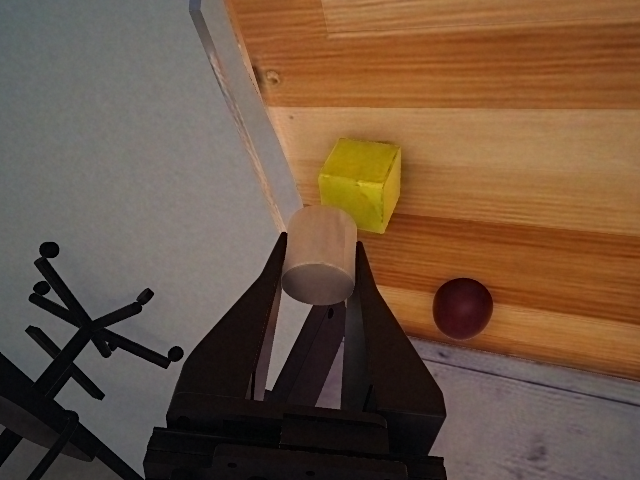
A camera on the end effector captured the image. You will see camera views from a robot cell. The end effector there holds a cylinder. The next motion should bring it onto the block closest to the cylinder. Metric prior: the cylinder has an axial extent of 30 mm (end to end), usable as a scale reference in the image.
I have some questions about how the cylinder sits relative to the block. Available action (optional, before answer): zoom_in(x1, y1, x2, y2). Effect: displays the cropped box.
zoom_in(240, 130, 430, 320)
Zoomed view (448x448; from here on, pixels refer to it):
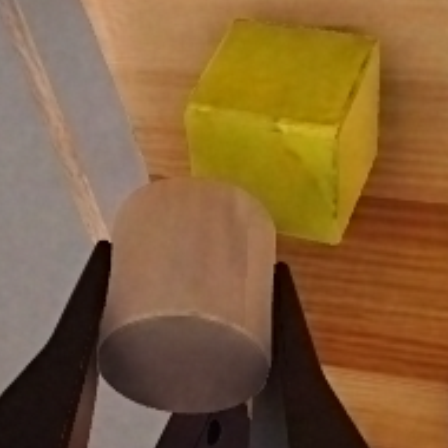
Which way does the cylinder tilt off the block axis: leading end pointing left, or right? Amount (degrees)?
Left, 17°
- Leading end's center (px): (194, 229)
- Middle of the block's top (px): (261, 180)
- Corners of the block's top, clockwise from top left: (179, 109), (334, 133), (339, 247), (196, 221)
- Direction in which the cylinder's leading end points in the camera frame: [0.07, -0.76, 0.64]
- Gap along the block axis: 1.64 cm
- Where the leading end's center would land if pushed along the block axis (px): (226, 170)
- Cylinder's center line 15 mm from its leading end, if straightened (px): (162, 289)
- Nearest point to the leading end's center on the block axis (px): (230, 240)
